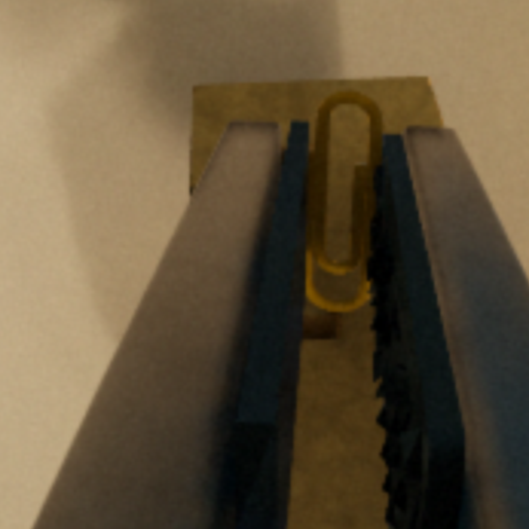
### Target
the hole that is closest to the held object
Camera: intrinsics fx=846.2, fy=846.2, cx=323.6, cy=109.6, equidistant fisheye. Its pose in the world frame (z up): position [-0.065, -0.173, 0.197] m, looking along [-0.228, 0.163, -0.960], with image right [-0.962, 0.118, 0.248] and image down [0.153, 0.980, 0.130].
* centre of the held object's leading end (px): (334,311)
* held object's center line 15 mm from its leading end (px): (339,208)
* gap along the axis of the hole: 2.8 mm
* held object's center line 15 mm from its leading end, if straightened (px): (340,226)

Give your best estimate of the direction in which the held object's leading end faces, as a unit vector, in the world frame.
[0.05, 0.94, -0.34]

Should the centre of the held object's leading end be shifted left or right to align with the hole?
left

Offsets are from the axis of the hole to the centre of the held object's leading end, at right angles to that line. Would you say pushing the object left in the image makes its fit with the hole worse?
No

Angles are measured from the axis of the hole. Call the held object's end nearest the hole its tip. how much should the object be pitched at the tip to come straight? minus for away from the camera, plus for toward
-11.4°

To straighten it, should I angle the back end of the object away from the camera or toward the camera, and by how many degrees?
Toward the camera, 11.4 degrees

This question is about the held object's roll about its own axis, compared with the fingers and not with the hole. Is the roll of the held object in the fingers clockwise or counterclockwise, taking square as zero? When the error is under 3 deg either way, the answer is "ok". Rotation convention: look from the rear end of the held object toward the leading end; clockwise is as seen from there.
clockwise

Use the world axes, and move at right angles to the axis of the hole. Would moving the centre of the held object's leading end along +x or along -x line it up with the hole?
+x

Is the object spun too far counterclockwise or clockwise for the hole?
Clockwise

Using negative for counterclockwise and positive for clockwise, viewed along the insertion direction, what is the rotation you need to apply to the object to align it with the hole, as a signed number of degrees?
-15.9°

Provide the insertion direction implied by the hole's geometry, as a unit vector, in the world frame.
[0.00, 0.86, -0.52]

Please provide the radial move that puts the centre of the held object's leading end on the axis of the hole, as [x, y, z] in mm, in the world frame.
[4.3, -0.3, -0.4]

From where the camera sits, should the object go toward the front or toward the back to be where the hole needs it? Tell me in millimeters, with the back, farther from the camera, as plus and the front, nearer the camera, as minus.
-0.8 mm

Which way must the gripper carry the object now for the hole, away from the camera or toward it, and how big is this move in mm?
Toward the camera, 0.8 mm.

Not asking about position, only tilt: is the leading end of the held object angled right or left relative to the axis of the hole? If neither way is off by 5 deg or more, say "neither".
neither
